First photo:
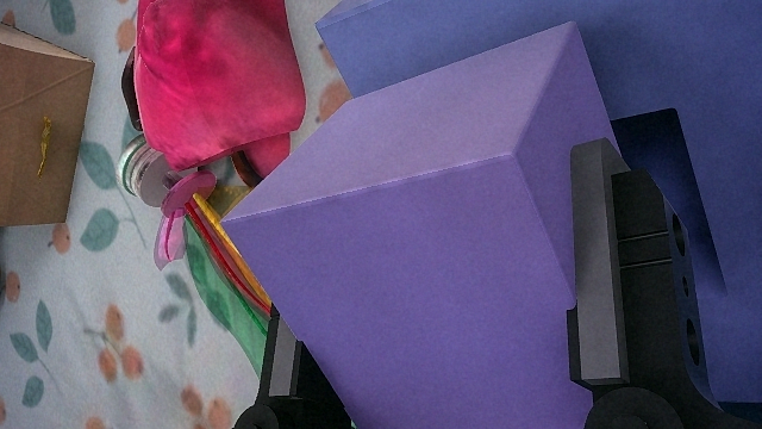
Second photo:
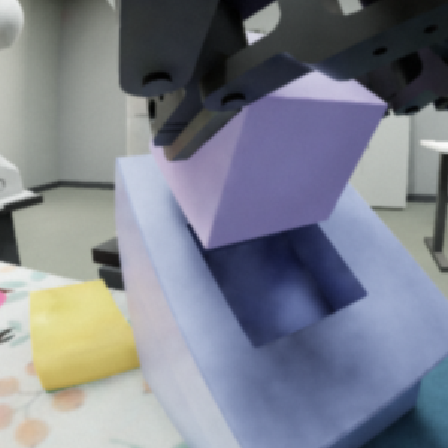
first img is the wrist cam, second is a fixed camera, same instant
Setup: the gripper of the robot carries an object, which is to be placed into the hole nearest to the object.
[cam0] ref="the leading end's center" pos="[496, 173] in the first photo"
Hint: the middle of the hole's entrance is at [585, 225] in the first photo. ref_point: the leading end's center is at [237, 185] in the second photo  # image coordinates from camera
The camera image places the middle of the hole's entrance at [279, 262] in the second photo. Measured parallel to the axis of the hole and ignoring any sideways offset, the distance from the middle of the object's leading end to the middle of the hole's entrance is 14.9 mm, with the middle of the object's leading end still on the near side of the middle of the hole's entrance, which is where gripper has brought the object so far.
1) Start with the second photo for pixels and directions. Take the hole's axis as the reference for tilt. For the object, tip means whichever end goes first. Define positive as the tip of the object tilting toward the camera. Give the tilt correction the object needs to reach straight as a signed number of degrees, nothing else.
-5.0

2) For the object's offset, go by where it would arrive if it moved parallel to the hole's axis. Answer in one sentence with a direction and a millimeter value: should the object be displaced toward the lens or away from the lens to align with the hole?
It should be displaced 14.1 mm toward the lens.

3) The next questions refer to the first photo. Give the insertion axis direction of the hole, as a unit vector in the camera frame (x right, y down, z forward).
[0.40, -0.60, 0.69]

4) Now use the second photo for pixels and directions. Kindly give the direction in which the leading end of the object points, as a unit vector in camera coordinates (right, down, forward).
[-0.36, 0.77, 0.52]

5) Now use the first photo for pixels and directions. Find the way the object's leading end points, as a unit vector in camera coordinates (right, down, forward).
[0.38, -0.54, 0.75]

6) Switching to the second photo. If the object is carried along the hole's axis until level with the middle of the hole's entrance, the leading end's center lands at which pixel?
[229, 212]

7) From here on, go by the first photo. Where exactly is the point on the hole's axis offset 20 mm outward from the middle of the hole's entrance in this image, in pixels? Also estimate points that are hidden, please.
[567, 281]

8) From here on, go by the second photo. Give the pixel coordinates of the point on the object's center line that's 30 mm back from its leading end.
[262, 114]

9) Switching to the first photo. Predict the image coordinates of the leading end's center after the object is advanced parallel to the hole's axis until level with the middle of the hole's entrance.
[514, 136]

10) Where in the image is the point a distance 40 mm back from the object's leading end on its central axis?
[436, 289]

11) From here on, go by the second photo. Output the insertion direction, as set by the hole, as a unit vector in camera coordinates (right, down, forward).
[-0.35, 0.72, 0.59]

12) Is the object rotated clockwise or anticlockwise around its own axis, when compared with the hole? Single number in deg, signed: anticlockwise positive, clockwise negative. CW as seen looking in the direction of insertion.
+1.3

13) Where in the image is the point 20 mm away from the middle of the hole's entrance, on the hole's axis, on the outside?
[297, 227]

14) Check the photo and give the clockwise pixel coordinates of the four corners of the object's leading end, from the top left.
[148, 148], [261, 142], [330, 221], [202, 251]

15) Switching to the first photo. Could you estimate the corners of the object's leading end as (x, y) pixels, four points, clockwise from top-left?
[345, 100], [575, 18], [657, 250], [439, 282]
